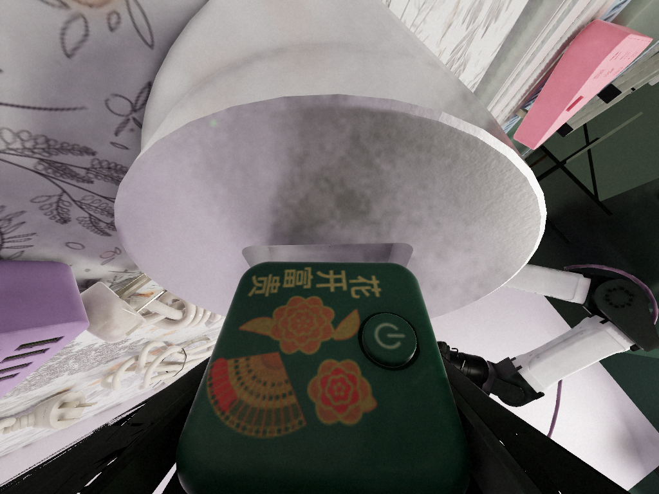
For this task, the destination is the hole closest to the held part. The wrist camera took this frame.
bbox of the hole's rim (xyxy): [237, 242, 416, 309]
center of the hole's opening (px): x=329, y=284
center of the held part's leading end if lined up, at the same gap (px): x=329, y=303
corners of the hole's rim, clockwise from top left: x=237, y=246, x=416, y=242, x=388, y=308, x=276, y=309
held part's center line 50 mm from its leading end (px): x=325, y=466
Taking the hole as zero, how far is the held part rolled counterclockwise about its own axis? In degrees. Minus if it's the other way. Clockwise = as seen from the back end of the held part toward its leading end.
-1
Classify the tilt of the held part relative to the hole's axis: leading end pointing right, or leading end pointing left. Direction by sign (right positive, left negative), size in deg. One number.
1
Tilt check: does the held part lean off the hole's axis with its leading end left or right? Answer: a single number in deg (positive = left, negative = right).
-1
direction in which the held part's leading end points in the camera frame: [0.03, -0.68, 0.73]
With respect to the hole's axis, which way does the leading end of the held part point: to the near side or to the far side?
far side
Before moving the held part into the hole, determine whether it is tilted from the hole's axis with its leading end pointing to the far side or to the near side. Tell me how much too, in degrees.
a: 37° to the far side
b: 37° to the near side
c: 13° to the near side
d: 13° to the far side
d
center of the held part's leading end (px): x=330, y=304
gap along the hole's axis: 9 mm
